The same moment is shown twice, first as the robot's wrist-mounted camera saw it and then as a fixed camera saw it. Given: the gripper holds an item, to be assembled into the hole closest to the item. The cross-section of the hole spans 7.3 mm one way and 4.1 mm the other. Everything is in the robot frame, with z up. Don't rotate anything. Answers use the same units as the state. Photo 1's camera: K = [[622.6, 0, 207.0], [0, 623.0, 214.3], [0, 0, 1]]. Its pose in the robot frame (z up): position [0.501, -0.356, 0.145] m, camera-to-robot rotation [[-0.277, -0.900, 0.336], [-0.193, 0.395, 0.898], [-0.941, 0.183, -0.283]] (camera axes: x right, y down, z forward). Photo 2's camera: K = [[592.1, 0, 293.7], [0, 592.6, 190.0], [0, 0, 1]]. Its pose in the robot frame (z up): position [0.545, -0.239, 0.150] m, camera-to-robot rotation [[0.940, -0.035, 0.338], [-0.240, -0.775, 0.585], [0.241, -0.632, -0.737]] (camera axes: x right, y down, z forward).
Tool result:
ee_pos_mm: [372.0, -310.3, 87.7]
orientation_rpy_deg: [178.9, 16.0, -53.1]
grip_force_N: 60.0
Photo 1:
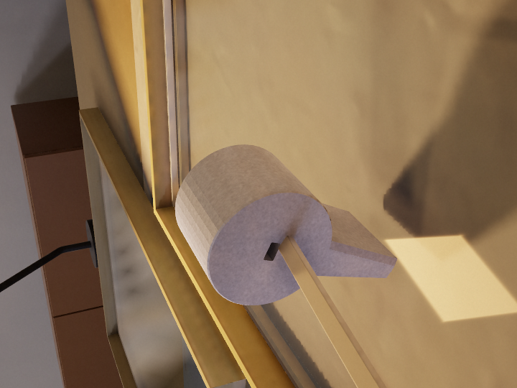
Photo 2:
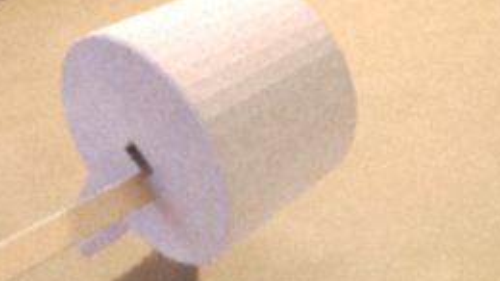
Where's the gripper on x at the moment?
372.0 mm
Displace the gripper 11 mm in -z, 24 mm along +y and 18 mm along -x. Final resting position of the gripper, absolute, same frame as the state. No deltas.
[354.0, -286.3, 76.7]
